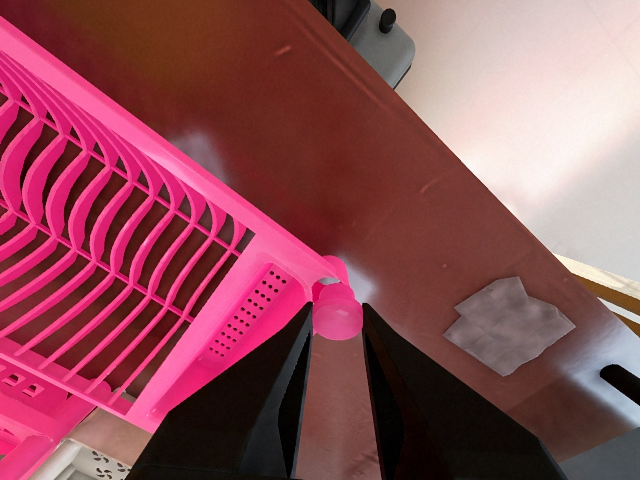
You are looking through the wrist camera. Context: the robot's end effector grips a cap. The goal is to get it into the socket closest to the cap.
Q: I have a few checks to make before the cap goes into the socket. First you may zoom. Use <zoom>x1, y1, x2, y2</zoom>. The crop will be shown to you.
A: <zoom>270, 250, 370, 350</zoom>
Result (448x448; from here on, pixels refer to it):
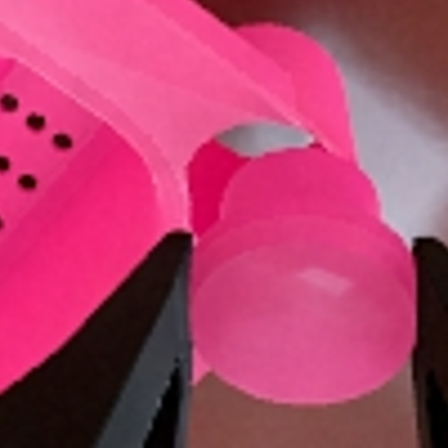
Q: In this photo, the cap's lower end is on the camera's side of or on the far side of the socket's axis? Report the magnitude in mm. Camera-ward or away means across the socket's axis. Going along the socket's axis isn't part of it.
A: 0.4 mm to the far side
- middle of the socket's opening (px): (264, 197)
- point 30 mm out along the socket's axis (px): (262, 348)
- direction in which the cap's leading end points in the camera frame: [0.07, -0.44, 0.89]
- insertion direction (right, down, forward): [0.05, -0.30, 0.95]
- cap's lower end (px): (300, 210)
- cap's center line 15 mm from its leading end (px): (301, 295)
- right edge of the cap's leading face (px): (380, 211)
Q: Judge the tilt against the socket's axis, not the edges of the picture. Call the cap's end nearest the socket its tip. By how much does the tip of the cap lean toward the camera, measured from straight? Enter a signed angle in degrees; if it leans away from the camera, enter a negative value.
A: 9°
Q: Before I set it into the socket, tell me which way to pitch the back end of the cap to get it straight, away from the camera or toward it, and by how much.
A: Toward the camera by 9°
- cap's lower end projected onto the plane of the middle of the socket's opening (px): (299, 199)
